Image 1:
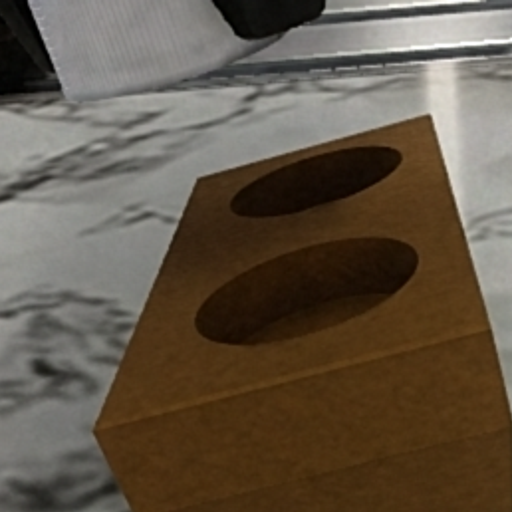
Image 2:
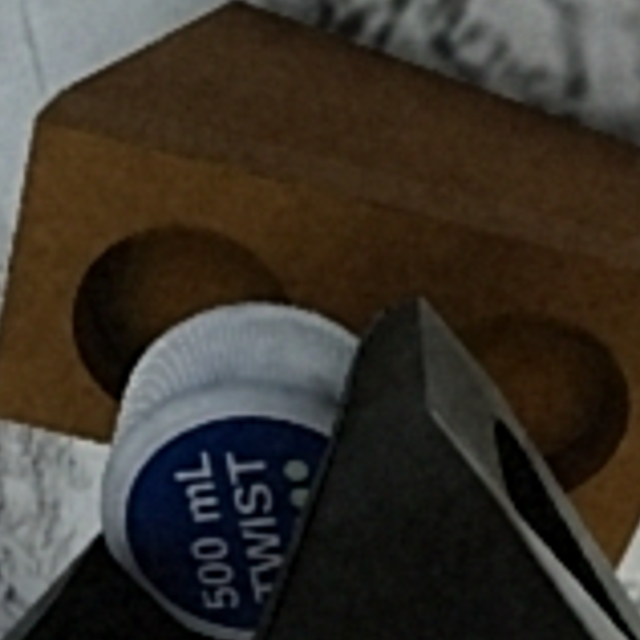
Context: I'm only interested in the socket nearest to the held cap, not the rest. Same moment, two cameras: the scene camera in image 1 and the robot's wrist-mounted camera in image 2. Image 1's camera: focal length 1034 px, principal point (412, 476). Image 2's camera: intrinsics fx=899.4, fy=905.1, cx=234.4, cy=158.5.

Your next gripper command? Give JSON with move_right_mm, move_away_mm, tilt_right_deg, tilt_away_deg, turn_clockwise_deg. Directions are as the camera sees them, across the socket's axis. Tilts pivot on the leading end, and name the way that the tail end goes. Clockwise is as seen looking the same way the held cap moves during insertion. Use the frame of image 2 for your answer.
{"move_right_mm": -11.6, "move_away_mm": 7.2, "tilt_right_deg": 0, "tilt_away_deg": 0, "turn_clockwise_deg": 0}
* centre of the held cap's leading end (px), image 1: (178, 62)
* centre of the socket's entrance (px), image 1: (305, 287)
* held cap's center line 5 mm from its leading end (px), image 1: (164, 22)
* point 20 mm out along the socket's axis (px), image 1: (258, 144)
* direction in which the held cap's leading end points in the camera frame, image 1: [0.24, 0.81, 0.53]
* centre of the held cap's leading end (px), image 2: (261, 427)
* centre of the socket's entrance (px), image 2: (182, 329)
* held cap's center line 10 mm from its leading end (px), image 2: (257, 489)
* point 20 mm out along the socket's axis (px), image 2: (162, 410)
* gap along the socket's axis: 30 mm
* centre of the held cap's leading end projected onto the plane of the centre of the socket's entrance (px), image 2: (269, 297)
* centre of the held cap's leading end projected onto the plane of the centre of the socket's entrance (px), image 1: (254, 273)
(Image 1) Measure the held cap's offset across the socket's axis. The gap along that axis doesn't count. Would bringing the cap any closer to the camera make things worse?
No
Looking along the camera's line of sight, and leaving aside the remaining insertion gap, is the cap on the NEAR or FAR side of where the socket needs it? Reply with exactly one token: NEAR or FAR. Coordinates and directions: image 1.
FAR
